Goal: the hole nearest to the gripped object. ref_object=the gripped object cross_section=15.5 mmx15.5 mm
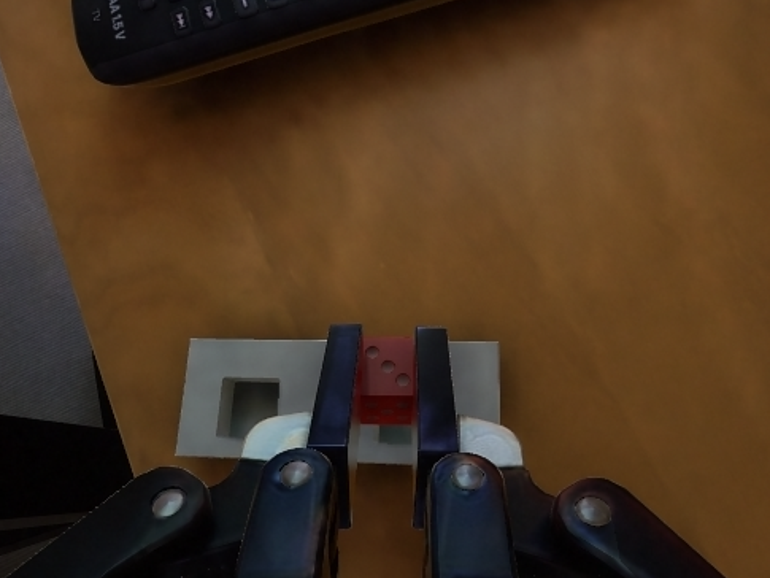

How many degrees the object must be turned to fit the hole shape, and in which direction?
2.9° clockwise

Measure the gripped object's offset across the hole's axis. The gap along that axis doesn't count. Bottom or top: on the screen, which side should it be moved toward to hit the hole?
bottom

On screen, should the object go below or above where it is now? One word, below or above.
below

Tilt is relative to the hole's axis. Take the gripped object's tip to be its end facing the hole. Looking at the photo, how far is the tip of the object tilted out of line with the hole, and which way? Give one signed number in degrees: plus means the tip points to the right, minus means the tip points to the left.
-6.9°

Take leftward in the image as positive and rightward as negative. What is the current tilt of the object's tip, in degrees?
6.9°

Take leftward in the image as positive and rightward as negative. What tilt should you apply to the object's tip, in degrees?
-6.9°

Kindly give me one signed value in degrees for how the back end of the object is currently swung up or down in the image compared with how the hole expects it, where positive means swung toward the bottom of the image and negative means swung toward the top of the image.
-18.7°

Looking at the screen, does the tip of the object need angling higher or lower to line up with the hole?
Higher

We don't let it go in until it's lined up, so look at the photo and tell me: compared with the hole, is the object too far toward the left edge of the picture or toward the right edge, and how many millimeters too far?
Toward the left edge, 1.9 mm

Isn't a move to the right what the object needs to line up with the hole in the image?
Yes
